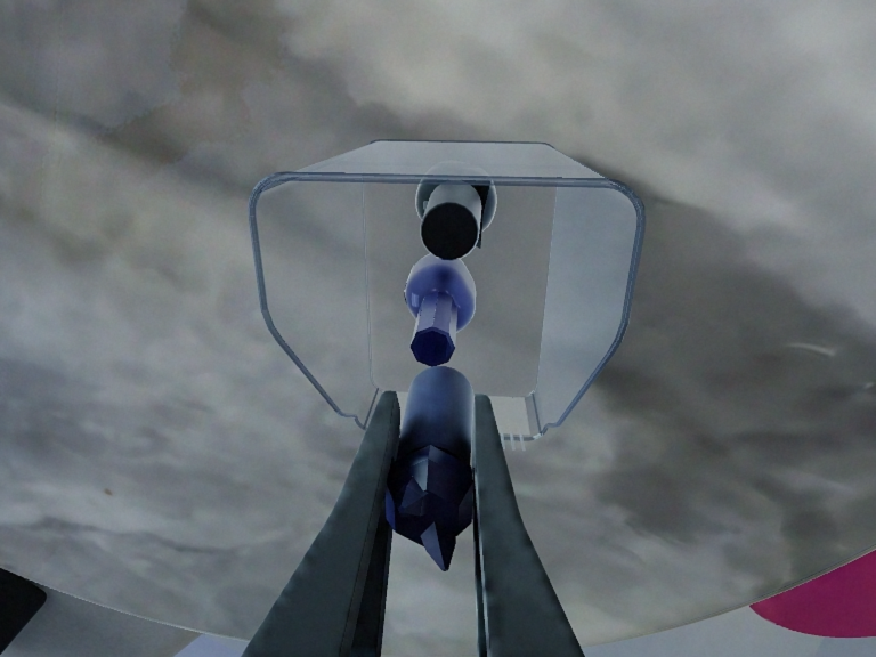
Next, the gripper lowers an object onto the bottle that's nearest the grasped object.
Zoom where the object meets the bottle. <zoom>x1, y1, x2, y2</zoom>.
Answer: <zoom>220, 270, 520, 570</zoom>
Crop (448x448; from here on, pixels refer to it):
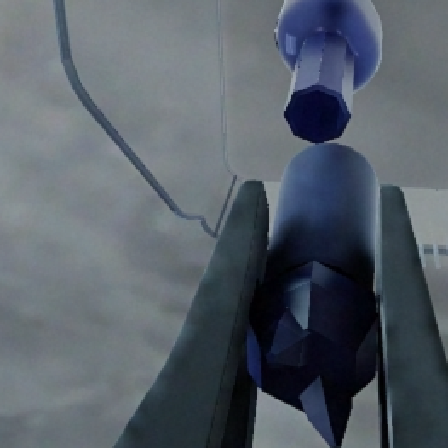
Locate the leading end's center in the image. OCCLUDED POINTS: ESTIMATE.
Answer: (329,185)
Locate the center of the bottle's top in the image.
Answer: (317,115)
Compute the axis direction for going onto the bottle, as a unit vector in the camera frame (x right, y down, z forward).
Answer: [0.07, -0.40, 0.92]
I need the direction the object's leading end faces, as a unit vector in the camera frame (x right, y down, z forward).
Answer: [0.06, -0.37, 0.93]
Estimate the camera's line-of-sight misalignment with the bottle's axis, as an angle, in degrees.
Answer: 25.9
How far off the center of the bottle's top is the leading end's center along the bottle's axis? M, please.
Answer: 0.0235 m
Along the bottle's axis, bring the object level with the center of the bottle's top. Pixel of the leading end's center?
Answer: (336,135)
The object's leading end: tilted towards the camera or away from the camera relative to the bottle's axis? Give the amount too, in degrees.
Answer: 1.5 degrees away
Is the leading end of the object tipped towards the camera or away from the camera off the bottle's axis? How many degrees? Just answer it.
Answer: 1.5 degrees away
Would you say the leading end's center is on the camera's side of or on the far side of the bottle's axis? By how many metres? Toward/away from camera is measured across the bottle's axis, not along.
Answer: 0.0046 m to the far side
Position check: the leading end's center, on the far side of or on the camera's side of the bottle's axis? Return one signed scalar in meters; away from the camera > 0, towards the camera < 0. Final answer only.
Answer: 0.0046
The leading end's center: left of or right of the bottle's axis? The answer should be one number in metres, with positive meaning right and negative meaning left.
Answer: 0.0052
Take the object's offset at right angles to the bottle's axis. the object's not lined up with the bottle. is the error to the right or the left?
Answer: to the right
